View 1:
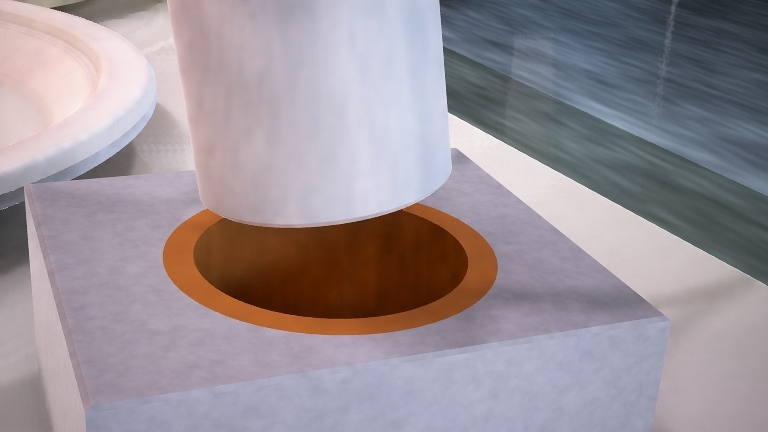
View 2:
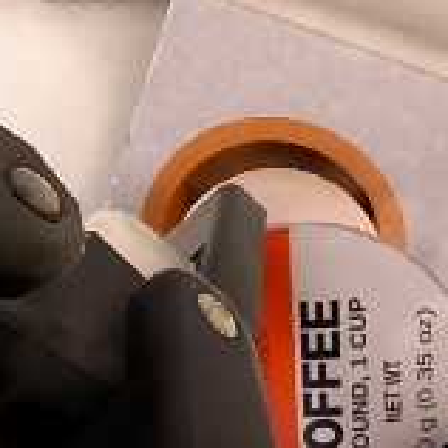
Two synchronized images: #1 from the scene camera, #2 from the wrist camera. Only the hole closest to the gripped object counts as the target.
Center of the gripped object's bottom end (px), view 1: (326, 183)
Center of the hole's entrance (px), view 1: (331, 252)
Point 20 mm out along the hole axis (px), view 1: (337, 130)
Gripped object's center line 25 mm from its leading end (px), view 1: (307, 20)
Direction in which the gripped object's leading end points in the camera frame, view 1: [0.10, 0.93, 0.35]
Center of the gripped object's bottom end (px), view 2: (274, 270)
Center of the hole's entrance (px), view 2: (269, 246)
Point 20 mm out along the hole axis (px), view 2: (261, 293)
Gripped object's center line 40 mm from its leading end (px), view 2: (296, 374)
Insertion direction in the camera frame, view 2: [0.15, -0.27, 0.95]
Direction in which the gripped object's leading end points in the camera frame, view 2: [0.02, -0.19, 0.98]
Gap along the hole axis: 10.9 mm
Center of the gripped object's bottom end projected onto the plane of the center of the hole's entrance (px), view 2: (278, 246)
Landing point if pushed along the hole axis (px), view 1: (324, 248)

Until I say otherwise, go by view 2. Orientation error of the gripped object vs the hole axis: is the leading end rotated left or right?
Left

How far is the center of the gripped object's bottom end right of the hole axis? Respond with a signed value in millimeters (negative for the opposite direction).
1.7

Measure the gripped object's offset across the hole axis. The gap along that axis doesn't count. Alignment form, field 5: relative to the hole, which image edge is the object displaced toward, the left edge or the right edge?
Right edge

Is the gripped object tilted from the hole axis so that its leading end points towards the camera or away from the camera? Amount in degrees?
Away, 6°

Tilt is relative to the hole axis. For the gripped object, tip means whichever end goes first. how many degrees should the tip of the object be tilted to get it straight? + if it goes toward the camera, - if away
+6°
